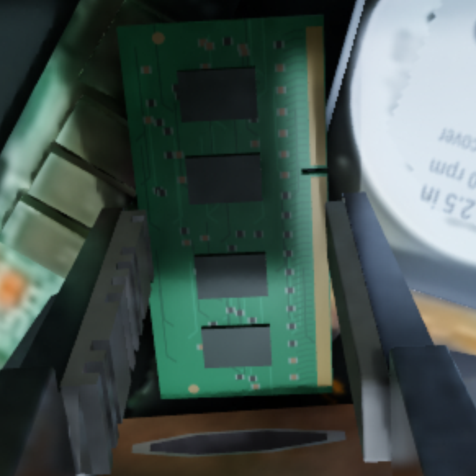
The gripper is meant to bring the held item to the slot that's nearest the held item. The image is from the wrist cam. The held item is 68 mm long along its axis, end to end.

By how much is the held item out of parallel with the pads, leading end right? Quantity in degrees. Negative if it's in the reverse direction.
-1

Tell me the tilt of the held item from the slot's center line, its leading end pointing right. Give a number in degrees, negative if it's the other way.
-4

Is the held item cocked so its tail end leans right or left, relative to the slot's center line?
Right

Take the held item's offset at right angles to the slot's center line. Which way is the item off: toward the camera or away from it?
Away from the camera, 4.7 mm.

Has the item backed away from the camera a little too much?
Yes

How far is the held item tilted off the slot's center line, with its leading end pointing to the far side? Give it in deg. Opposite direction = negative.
-12

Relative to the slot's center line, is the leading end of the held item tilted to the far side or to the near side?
Near side

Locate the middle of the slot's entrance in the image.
[237, 442]

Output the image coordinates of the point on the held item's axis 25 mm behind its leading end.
[237, 271]

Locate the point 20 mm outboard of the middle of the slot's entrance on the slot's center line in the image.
[224, 367]

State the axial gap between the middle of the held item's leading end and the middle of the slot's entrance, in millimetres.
6.1

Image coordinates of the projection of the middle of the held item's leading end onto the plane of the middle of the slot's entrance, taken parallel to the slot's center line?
[249, 415]
